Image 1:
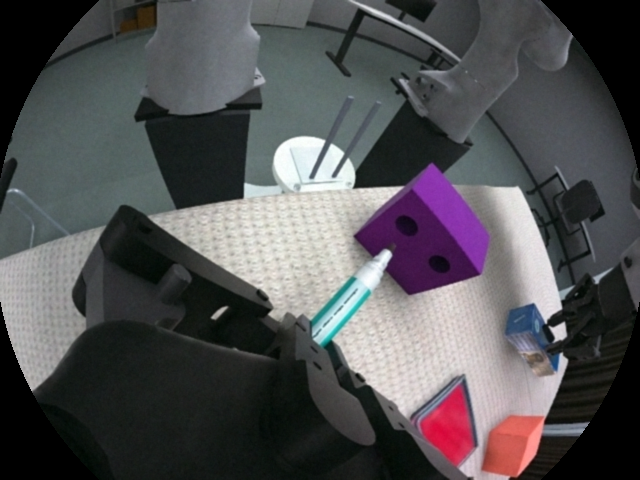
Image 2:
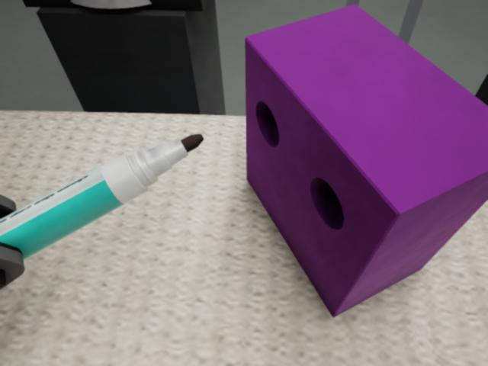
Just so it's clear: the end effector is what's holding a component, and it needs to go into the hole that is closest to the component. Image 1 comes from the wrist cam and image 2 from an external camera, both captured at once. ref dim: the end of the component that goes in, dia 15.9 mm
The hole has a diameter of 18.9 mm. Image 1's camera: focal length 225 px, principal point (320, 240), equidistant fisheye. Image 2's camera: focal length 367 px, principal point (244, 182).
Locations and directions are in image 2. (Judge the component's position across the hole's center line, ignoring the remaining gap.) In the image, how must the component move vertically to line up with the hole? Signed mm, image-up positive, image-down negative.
-4.1 mm
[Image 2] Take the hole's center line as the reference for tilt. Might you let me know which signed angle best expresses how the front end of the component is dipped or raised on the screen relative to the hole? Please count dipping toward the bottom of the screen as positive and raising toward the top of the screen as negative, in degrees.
-8°
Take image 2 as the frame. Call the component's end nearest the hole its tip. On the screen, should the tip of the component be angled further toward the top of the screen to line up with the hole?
No
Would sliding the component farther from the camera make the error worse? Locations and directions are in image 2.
No
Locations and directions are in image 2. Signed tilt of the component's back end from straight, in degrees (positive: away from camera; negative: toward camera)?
+8°
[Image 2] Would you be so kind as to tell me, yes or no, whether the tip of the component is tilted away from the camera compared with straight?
No
